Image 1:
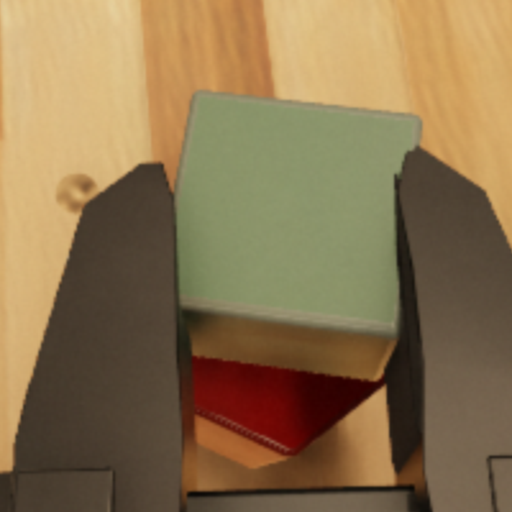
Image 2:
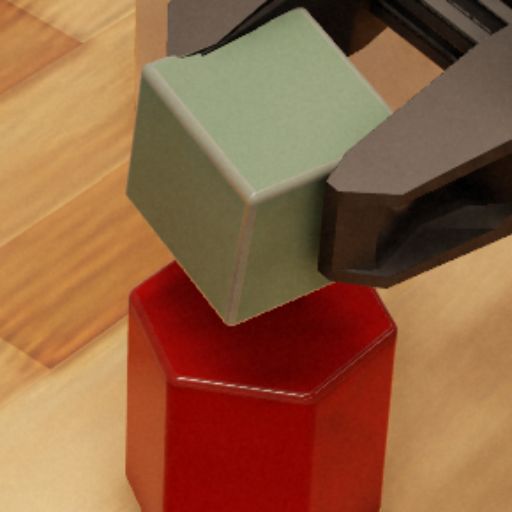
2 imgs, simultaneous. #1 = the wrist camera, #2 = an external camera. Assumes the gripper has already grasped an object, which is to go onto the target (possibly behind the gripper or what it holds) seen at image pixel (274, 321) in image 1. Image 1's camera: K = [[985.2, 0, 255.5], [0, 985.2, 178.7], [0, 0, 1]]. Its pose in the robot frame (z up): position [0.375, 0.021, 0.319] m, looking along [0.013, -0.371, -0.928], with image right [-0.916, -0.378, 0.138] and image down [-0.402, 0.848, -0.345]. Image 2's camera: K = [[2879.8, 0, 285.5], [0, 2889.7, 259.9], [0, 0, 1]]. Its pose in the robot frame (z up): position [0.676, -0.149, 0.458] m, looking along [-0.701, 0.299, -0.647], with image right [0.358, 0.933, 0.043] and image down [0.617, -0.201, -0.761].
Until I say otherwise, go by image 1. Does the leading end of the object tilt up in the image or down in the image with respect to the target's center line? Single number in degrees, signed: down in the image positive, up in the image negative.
2

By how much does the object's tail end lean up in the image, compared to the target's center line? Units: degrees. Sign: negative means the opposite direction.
2

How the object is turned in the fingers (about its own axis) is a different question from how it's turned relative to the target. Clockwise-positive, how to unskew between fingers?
-10°

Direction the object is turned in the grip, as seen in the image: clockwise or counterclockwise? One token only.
clockwise

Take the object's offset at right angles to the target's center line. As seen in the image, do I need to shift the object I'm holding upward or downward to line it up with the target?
downward

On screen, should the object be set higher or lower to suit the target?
lower

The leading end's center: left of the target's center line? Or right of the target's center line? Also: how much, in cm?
0.05 cm left

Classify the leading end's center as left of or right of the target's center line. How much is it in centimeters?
0.05 cm left

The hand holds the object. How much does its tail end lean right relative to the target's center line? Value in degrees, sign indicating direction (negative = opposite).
-10

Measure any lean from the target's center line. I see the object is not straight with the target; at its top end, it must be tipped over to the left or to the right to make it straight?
It must be tipped to the right.
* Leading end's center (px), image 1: (290, 271)
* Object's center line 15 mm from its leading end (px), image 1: (289, 239)
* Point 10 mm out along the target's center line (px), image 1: (285, 307)
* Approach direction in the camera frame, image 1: [-0.14, 0.34, 0.93]
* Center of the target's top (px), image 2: (263, 308)
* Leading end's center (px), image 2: (253, 229)
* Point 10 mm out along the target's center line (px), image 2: (266, 259)
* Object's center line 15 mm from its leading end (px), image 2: (267, 162)
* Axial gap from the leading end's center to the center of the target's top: 1.82 cm
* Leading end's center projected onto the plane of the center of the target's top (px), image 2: (249, 319)
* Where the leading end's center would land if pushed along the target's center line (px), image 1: (271, 300)

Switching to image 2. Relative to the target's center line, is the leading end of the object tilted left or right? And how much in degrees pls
6 deg left

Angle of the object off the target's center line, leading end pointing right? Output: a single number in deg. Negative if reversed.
-6

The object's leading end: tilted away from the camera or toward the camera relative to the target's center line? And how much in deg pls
9 deg away

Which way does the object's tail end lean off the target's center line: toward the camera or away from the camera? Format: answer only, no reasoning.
Toward
